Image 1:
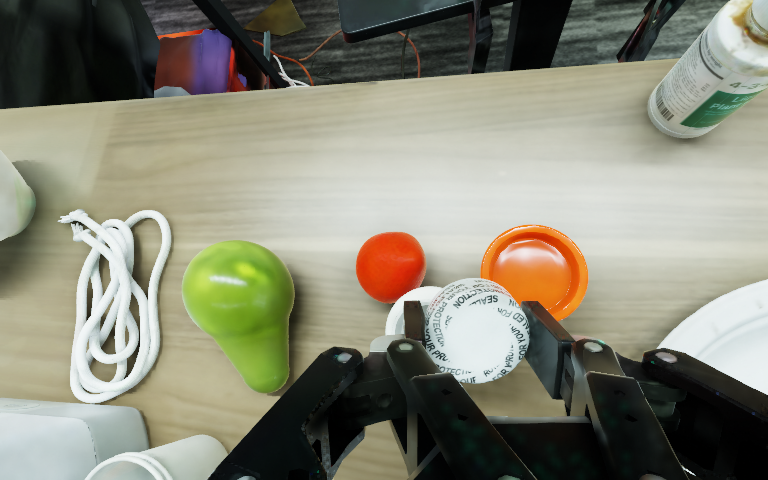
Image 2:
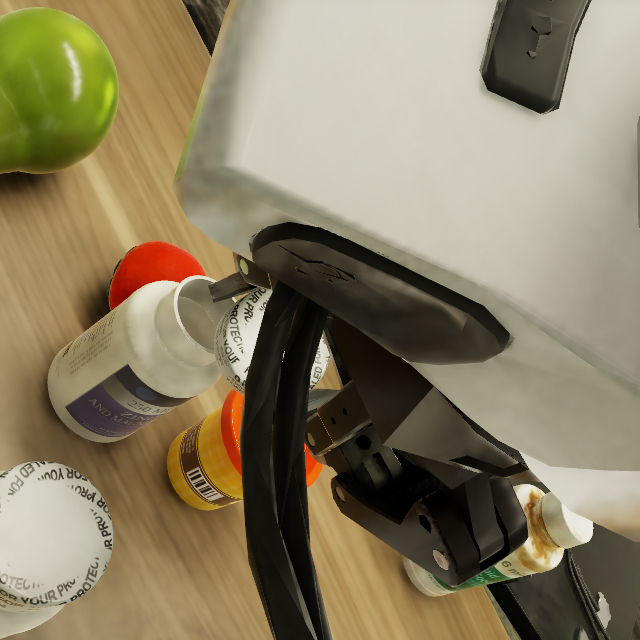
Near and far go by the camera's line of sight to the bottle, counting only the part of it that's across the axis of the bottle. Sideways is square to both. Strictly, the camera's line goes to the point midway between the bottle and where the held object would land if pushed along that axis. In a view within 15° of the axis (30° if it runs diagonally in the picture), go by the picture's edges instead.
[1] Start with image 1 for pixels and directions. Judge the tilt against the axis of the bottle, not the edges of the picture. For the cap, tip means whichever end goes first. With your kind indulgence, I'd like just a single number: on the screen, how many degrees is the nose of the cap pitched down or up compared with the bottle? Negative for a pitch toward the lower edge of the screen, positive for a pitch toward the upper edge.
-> +26°

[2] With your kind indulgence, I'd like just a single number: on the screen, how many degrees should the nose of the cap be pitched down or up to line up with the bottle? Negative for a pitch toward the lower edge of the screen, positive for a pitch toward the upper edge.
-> -26°

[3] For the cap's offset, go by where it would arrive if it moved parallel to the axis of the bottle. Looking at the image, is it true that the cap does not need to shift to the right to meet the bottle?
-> Yes

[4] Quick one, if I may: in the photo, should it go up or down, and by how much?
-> Down, 6.9 mm

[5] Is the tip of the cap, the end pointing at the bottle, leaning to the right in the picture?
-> No
